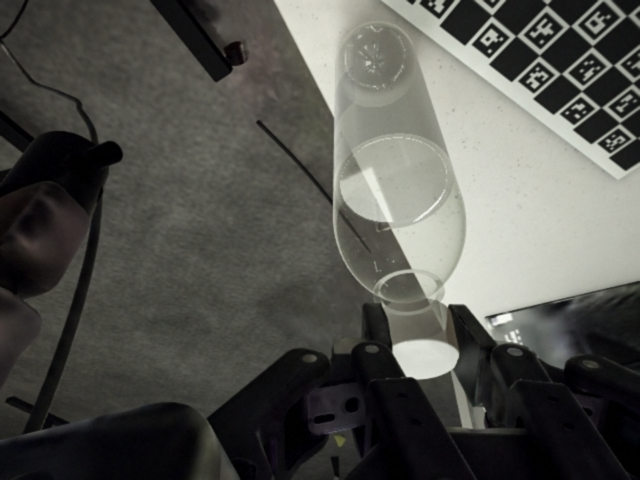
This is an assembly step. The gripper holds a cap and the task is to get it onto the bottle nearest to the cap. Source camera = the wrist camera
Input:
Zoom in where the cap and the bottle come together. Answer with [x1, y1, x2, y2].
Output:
[300, 130, 550, 380]
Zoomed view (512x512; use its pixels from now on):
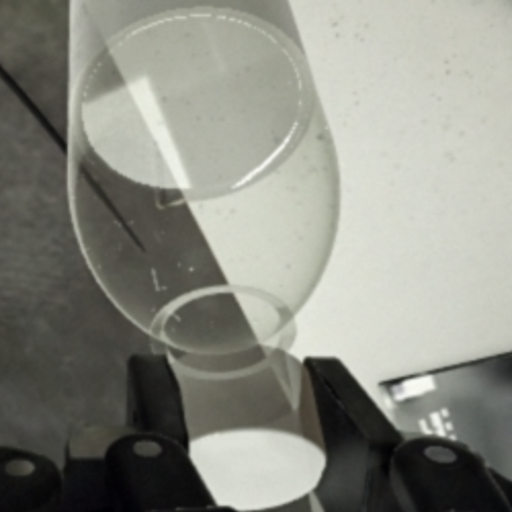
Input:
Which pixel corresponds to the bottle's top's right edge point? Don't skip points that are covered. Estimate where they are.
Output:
(297, 330)
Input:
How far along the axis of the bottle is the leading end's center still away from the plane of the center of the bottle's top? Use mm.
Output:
26.9 mm
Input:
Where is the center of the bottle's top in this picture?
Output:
(222, 339)
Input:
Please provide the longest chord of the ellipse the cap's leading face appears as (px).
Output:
157 px
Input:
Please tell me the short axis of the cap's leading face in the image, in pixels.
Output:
87 px
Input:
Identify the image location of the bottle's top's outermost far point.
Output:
(229, 380)
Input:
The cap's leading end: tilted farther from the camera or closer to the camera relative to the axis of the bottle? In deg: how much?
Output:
Closer, 1°
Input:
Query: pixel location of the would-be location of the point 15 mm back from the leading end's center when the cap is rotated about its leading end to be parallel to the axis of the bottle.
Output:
(241, 459)
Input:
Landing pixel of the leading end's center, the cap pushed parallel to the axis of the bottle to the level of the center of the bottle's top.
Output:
(216, 283)
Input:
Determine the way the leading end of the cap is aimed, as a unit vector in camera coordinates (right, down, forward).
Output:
[0.03, -0.71, 0.70]
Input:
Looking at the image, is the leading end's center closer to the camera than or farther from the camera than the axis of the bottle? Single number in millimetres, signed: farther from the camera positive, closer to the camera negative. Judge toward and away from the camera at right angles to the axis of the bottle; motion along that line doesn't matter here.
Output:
-19.6
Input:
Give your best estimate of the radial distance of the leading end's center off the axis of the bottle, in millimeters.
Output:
19.6 mm
